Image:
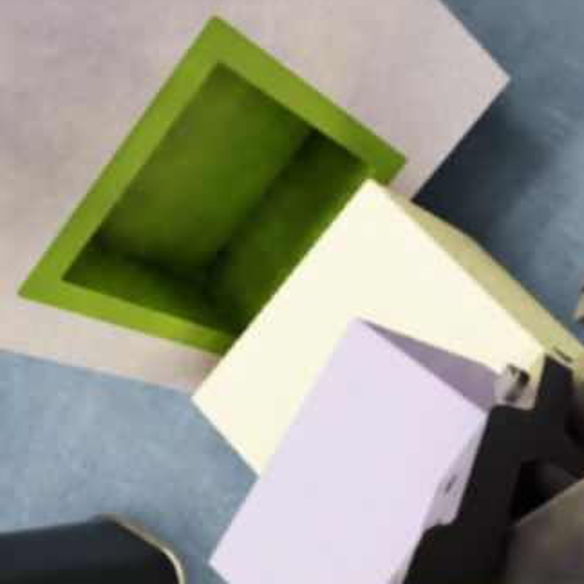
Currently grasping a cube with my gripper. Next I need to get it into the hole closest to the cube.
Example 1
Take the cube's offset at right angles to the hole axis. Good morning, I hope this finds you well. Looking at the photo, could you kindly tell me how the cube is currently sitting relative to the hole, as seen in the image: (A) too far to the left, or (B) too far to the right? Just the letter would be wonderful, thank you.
A
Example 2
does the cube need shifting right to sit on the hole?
yes
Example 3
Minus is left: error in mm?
-10 mm
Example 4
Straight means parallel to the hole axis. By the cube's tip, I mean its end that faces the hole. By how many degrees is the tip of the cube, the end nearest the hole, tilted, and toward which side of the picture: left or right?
11° to the left
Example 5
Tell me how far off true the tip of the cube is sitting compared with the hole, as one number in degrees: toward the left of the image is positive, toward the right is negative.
11°
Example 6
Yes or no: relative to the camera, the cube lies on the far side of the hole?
No
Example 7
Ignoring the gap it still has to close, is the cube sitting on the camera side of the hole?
Yes
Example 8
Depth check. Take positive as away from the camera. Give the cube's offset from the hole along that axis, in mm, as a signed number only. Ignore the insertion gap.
-3
